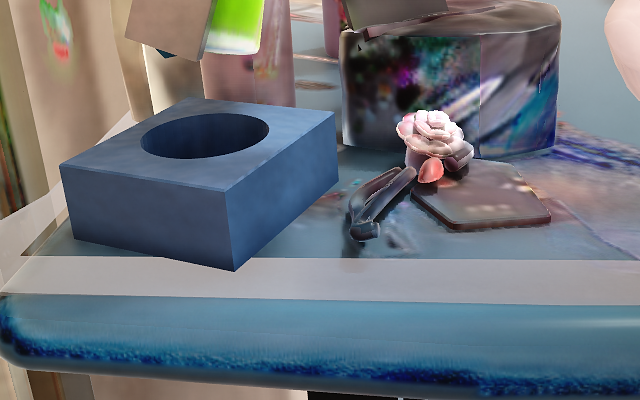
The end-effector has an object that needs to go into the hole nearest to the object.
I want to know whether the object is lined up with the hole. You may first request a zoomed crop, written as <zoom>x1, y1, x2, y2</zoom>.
<zoom>90, 0, 340, 250</zoom>
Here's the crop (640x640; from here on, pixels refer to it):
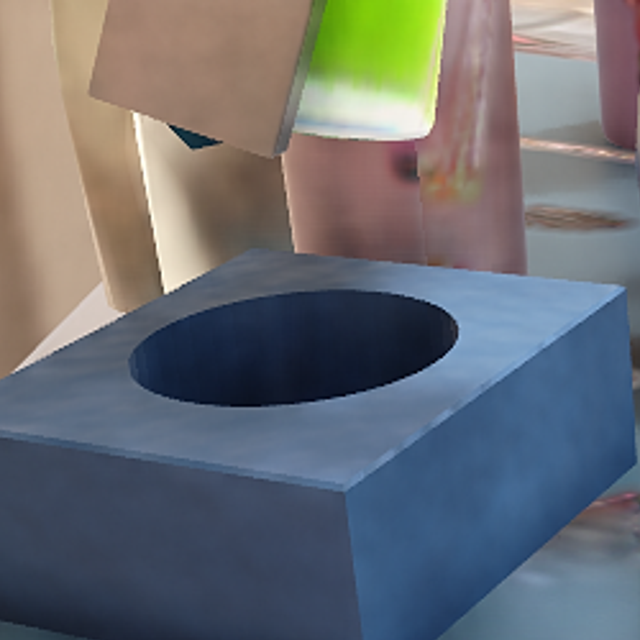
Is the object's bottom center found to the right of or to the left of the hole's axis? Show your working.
Bottom at (272, 106), hole at (294, 344)
Gap along the axis ≈ 31.9 mm
Pushed straight in, it lands at (302, 343)
Its miss has a component of 7.9 px to the right
Scale that way ≈ 7.62 px/mm
Offset = 7.9 / 7.62 = 1.0 mm
Final answer: Right
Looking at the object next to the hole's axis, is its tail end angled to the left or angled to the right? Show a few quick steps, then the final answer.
Bottom at (272, 106)
10 mm back along its center line: (283, 26)
If it were straight, that would be at (261, 26)
The difference has a component of 21.5 px to the right
At about 8.1 px/mm, that's 21.5 / 8.1 = 2.7 mm
Its tail end leans asin(2.7 / 10) = 16° that way, so its bottom points to the left
Final answer: Right
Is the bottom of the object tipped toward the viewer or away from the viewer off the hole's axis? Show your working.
If it were straight, the object would be seen about 77° from end-on
It's seen about 82° from end-on
Its tail end leans 82 - 77 = 5° away from the viewer, so its bottom points toward the viewer
Final answer: Toward
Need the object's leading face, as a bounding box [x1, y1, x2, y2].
[108, 71, 431, 143]
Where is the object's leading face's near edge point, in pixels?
(279, 132)
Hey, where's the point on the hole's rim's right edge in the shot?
(458, 325)
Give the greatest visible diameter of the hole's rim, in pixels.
332 px
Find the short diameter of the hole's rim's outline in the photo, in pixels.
111 px
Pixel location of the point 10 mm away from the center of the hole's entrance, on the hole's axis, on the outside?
(285, 272)
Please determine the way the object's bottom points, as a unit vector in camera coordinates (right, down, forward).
[-0.19, 0.94, 0.30]
